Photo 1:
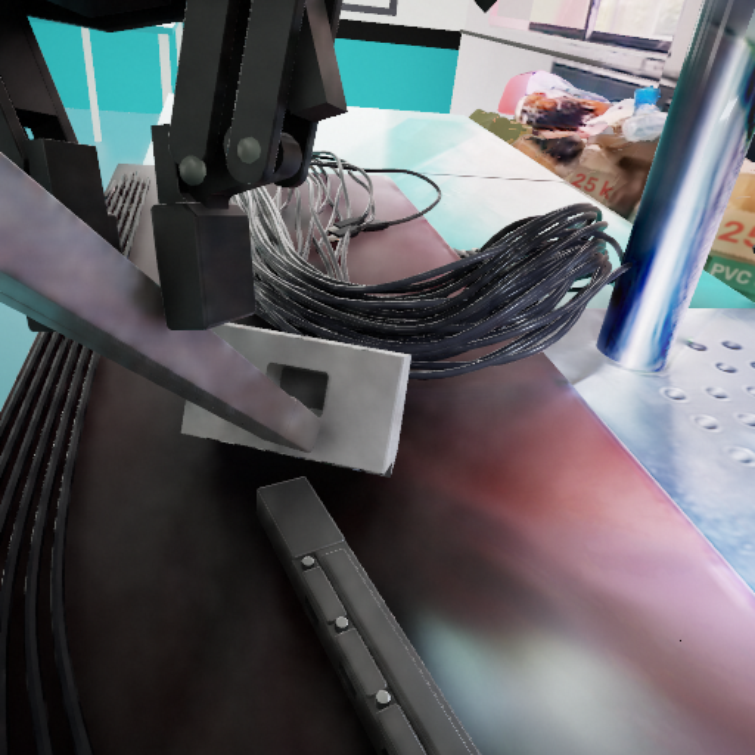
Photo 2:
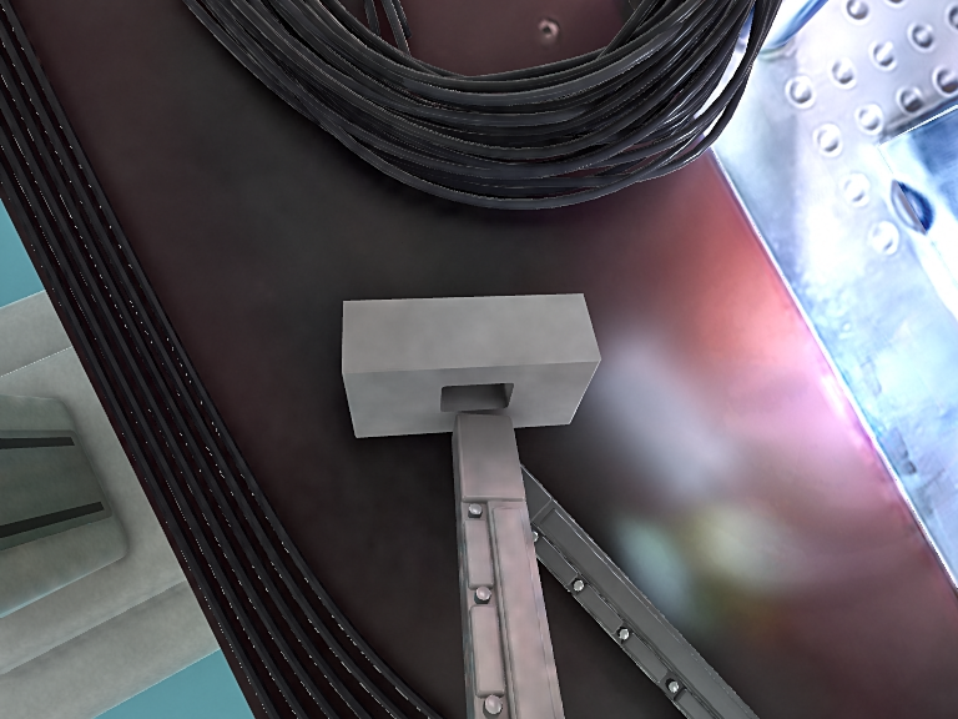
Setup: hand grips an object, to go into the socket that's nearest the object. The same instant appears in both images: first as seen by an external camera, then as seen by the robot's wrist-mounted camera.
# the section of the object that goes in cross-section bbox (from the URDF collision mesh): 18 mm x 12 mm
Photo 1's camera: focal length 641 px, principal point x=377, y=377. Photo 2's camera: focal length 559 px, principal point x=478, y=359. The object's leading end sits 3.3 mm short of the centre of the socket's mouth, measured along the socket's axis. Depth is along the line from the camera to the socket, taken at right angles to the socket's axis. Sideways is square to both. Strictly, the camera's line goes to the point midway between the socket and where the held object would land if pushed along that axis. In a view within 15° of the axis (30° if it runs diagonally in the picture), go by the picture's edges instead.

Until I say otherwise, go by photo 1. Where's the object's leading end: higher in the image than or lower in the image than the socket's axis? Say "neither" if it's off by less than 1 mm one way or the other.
Lower
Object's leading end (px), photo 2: x=481, y=426
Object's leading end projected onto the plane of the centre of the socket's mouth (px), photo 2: x=480, y=417
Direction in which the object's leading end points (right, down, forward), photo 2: [-0.08, -0.62, 0.78]
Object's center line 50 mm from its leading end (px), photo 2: x=497, y=570
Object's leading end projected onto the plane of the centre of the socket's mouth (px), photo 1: x=295, y=428

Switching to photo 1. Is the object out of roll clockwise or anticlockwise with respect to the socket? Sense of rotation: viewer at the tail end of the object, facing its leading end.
Clockwise

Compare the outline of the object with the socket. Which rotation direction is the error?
Clockwise
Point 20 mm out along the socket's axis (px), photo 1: x=276, y=394

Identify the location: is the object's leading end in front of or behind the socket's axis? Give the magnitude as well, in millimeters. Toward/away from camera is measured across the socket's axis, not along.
Behind, 5 mm

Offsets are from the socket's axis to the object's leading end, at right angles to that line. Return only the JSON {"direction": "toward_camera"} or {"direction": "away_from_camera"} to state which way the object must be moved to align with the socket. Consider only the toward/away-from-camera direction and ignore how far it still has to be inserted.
{"direction": "toward_camera"}
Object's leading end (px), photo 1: x=292, y=429
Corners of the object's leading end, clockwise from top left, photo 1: x=273, y=405, x=323, y=420, x=311, y=454, x=262, y=439
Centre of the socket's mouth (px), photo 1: x=294, y=389
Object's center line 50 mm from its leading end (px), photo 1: x=240, y=395

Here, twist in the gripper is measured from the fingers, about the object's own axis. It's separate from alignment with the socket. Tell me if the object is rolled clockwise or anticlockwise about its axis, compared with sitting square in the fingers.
Clockwise
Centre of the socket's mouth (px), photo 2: x=476, y=397

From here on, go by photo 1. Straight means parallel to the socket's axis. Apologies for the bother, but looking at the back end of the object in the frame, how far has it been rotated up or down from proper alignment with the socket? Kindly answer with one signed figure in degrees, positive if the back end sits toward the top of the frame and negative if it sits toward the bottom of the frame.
+17°

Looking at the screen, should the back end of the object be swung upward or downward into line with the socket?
downward
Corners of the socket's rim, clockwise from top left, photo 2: x=441, y=386, x=514, y=382, x=507, y=408, x=439, y=412

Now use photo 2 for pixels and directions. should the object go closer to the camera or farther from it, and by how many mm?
closer to the camera, 13 mm

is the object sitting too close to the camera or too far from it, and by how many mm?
too far from the camera, 13 mm
